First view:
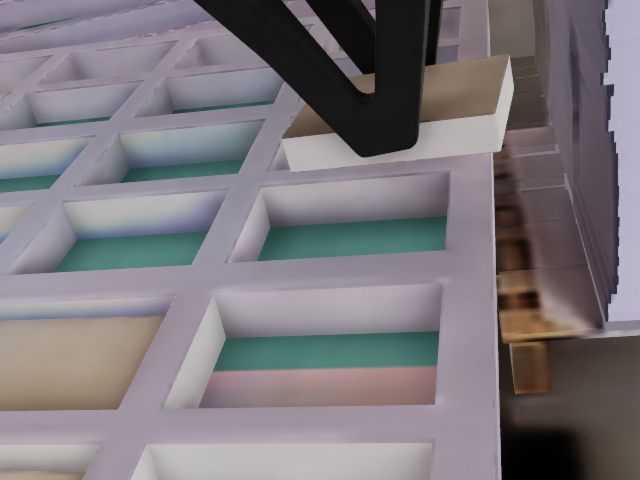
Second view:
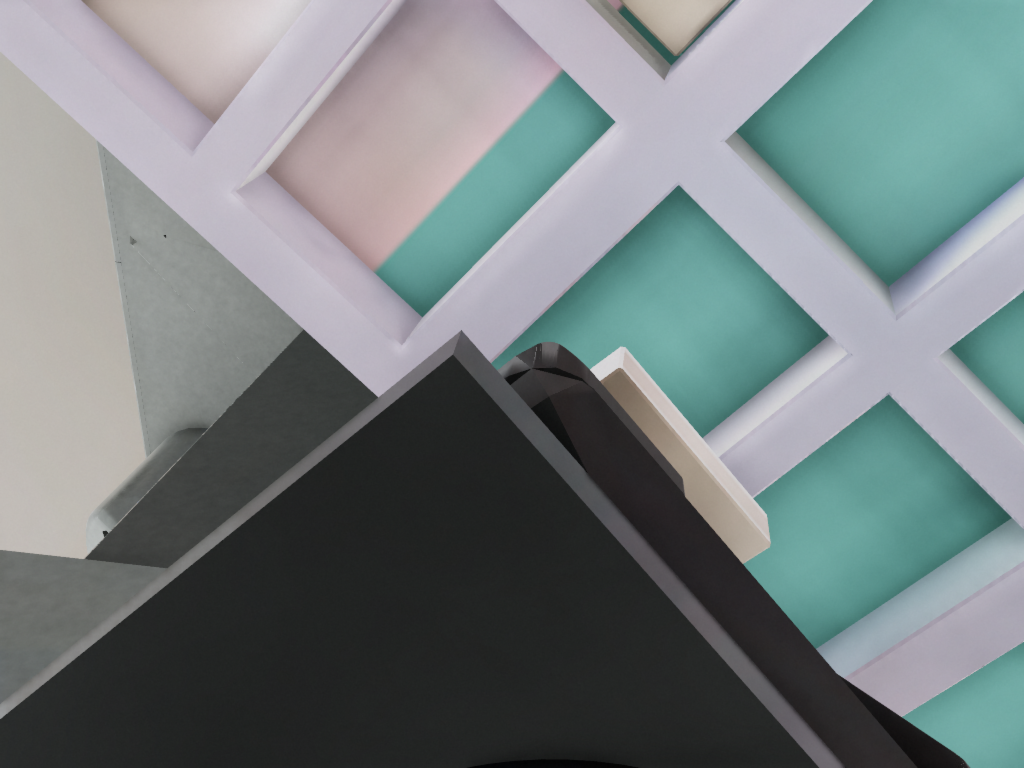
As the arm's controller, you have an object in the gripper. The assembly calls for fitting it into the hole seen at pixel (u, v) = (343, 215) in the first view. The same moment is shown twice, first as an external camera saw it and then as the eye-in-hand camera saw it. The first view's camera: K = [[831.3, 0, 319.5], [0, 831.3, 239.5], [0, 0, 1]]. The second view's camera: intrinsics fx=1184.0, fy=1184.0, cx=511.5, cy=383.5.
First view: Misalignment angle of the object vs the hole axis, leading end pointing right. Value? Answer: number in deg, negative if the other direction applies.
4
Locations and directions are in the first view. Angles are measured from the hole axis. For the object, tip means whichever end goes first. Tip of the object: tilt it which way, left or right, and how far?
4° to the left
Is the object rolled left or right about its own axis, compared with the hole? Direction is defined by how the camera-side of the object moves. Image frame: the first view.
left
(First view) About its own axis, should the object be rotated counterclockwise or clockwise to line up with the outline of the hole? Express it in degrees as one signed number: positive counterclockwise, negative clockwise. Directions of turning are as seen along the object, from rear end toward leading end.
6
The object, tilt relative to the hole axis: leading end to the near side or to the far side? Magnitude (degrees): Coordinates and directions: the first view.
2° to the near side
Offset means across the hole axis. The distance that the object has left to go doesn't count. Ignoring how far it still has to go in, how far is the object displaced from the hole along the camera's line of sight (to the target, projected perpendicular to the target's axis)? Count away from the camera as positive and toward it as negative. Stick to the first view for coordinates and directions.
+1 mm
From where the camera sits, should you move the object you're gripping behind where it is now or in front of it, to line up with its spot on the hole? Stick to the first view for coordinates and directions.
In front
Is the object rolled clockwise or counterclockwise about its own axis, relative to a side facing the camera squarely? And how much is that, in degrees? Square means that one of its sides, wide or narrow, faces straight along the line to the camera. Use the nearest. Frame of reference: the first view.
16° clockwise
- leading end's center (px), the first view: [405, 130]
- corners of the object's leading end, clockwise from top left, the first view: [329, 112], [514, 89], [501, 152], [290, 173]
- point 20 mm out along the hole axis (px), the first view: [331, 149]
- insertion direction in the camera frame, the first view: [0.17, 0.84, 0.51]
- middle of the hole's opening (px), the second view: [643, 376]
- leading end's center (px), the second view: [570, 518]
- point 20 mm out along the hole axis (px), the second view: [631, 427]
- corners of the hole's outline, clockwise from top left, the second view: [454, 396], [678, 183], [850, 354], [613, 542]
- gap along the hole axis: 21 mm
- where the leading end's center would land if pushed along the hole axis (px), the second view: [588, 458]
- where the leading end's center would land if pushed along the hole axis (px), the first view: [414, 201]
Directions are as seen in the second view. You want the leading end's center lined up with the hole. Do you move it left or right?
right
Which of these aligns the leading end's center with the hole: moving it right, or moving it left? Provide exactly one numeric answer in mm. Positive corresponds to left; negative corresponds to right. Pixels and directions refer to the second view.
-6
